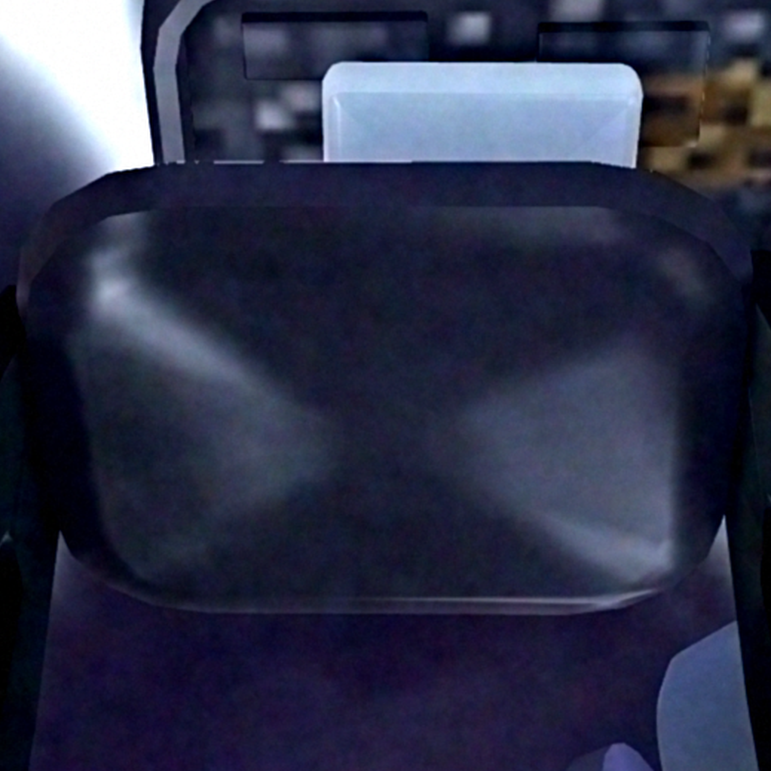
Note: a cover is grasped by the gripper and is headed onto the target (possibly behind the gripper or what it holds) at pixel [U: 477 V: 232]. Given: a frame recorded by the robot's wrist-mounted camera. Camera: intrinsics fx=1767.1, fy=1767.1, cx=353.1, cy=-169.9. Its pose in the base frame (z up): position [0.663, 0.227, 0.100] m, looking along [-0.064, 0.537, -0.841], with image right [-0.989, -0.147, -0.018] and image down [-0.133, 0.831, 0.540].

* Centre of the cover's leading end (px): (385, 383)
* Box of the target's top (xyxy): [319, 90, 649, 360]
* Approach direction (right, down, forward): [0.02, -0.54, 0.84]
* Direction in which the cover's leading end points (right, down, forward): [0.02, -0.50, 0.87]
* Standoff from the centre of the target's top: 10.8 mm
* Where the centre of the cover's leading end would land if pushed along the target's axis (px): (386, 251)

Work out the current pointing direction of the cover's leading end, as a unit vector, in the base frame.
[-0.01, 0.05, -1.00]

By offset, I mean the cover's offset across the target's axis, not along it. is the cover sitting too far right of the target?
no

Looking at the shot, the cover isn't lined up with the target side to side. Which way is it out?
Left

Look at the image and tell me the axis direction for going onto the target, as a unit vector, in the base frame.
[0.00, 0.00, -1.00]

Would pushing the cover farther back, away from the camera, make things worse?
Yes

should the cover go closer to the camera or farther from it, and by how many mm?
closer to the camera, 1.6 mm

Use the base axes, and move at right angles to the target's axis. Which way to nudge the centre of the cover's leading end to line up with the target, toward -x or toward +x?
-x

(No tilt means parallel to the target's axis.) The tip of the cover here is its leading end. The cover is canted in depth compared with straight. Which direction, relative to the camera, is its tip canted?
Away from the camera

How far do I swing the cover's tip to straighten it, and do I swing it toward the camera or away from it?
3°, toward the camera
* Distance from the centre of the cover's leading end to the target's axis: 6.2 mm
